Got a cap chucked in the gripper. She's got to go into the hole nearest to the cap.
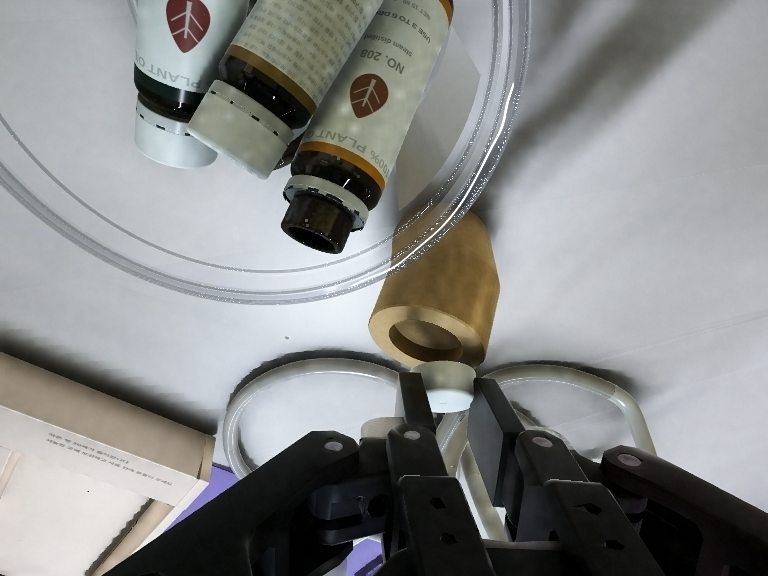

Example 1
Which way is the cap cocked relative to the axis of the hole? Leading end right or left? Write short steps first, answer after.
Leading end at (442, 373)
10 mm back along its center line: (443, 402)
If it were straight, that would be at (435, 400)
The difference has a component of 8.3 px right
At about 3.12 px/mm, that's 8.3 / 3.12 = 2.7 mm
Its rear end leans asin(2.7 / 10) = 16° that way, so its leading end points left
So: left

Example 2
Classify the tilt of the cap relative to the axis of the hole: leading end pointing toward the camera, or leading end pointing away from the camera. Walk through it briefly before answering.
Leading end at (442, 373)
10 mm back along its center line: (443, 402)
If it were straight, that would be at (435, 400)
The difference has a component of 0.9 px away from the camera
At about 1.32 px/mm, that's 0.9 / 1.32 = 0.7 mm
Its rear end leans asin(0.7 / 10) = 4° that way, so its leading end points toward the camera
So: toward

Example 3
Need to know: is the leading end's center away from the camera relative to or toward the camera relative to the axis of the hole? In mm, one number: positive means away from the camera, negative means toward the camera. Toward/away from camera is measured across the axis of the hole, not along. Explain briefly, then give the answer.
Leading end at (442, 373), hole at (425, 342)
Gap along the axis ≈ 7.5 mm
Pushed straight in, it lands at (447, 354)
Its miss has a component of 5.1 px away from the camera
Scale that way ≈ 1.48 px/mm
Offset = 5.1 / 1.48 = 3.4 mm
So: 3.4

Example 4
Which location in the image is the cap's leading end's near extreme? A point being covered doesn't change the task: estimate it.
(447, 360)

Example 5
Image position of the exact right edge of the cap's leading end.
(474, 375)

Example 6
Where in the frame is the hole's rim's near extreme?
(430, 322)

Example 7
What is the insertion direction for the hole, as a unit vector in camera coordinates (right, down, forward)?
[0.30, -0.77, 0.57]

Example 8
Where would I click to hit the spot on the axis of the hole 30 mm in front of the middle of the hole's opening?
(400, 423)

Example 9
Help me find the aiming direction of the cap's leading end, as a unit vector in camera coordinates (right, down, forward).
[0.03, -0.85, 0.52]

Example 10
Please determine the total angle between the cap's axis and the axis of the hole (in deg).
16°
